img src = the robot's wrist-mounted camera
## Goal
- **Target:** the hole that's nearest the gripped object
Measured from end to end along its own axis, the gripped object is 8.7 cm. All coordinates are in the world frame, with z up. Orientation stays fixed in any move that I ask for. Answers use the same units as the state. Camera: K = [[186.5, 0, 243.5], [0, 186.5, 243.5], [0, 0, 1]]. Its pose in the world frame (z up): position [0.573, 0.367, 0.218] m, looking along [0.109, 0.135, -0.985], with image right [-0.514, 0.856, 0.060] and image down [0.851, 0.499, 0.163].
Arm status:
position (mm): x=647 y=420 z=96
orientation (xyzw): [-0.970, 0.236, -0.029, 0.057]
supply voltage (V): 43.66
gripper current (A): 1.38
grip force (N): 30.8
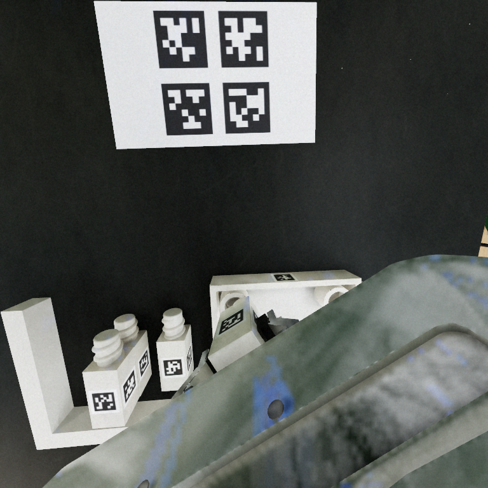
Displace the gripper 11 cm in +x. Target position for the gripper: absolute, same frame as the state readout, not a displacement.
x=757 y=420 z=96
